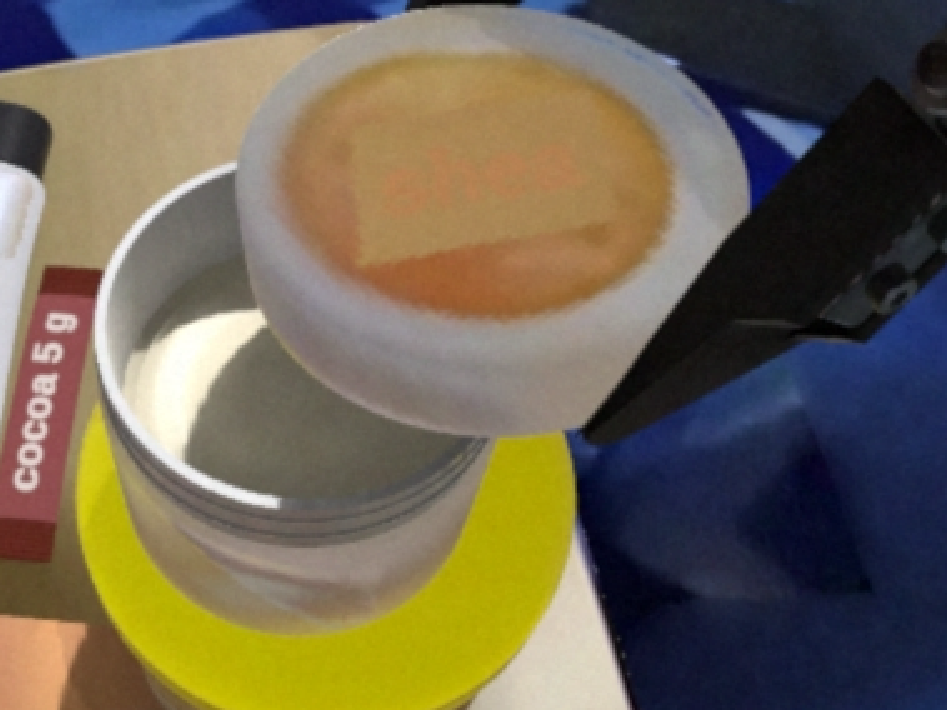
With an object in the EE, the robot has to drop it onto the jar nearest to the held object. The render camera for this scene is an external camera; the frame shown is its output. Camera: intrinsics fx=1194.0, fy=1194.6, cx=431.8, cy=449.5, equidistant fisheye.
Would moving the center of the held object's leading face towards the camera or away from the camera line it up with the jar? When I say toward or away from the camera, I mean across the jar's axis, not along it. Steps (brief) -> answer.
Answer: Bottom at (489, 234), jar at (306, 314)
Gap along the axis ≈ 11.4 mm
Pushed straight on, it lands at (476, 279)
Its miss has a component of 62.6 px away from the camera
Scale that way ≈ 5.62 px/mm
Offset = 62.6 / 5.62 = 11.1 mm
Answer: Towards
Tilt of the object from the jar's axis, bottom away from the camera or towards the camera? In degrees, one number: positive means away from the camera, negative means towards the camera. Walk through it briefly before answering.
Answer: If it were straight, the object would be seen about 38° from end-on
It's seen about 43° from end-on
Its tail end leans 43 - 38 = 5° away from the camera, so its bottom points towards the camera
Answer: -5
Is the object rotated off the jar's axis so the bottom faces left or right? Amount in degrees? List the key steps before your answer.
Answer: Bottom at (489, 234)
10 mm back along its center line: (492, 185)
If it were straight, that would be at (500, 191)
The difference has a component of 8.8 px left
At about 7.35 px/mm, that's 8.8 / 7.35 = 1.2 mm
Its tail end leans asin(1.2 / 10) = 7° that way, so its bottom points right
Answer: 7 degrees right
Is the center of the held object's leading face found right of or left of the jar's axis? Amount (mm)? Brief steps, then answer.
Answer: Bottom at (489, 234), jar at (306, 314)
Gap along the axis ≈ 11.4 mm
Pushed straight on, it lands at (476, 279)
Its miss has a component of 162.5 px right
Scale that way ≈ 6.78 px/mm
Offset = 162.5 / 6.78 = 24.0 mm
Answer: 24.0 mm right
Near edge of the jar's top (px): (266, 508)
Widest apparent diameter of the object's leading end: 482 px
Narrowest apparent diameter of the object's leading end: 358 px
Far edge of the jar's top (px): (341, 154)
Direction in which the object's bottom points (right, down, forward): [-0.01, 0.53, 0.85]
